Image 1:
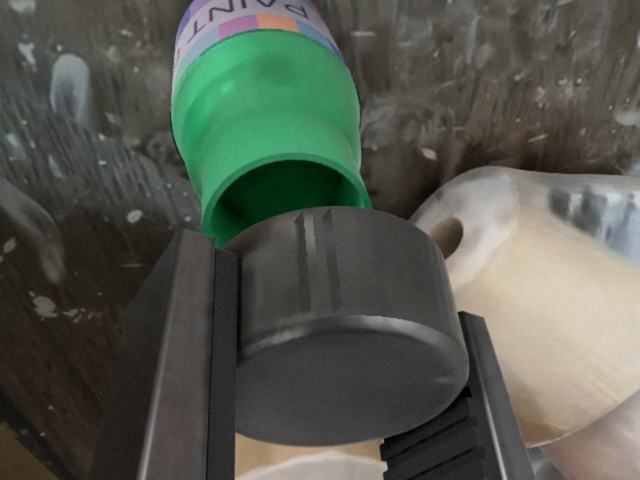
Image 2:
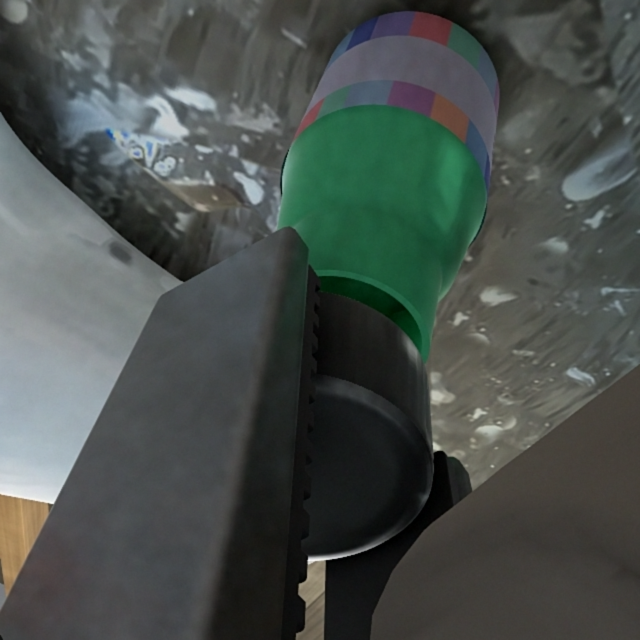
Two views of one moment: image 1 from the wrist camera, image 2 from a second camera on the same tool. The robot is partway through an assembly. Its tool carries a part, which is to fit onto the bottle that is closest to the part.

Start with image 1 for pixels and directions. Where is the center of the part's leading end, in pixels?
(325, 288)

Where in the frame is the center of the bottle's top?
(289, 228)

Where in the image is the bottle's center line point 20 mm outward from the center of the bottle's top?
(306, 312)

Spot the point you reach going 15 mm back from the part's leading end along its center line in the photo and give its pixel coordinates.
(334, 380)

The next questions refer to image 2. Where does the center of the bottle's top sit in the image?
(342, 336)

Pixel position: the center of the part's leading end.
(304, 389)

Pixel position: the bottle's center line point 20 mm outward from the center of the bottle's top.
(313, 436)

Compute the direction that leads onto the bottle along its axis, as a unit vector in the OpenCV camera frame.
[0.22, -0.69, 0.69]

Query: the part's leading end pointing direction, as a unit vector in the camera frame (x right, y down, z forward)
[0.05, -0.59, 0.80]

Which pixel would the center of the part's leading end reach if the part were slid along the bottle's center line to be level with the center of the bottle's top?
(325, 322)

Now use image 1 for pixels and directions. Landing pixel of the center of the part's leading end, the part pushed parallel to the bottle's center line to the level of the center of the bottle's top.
(311, 231)

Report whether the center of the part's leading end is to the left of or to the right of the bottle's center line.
Right

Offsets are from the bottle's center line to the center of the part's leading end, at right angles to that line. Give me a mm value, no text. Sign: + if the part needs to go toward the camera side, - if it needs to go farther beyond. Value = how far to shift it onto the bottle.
1.8

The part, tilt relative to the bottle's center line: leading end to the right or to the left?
Right

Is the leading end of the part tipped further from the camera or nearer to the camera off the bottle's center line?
Nearer

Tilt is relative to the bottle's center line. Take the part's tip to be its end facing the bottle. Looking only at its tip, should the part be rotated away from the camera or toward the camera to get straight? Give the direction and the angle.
Away from the camera, 11°
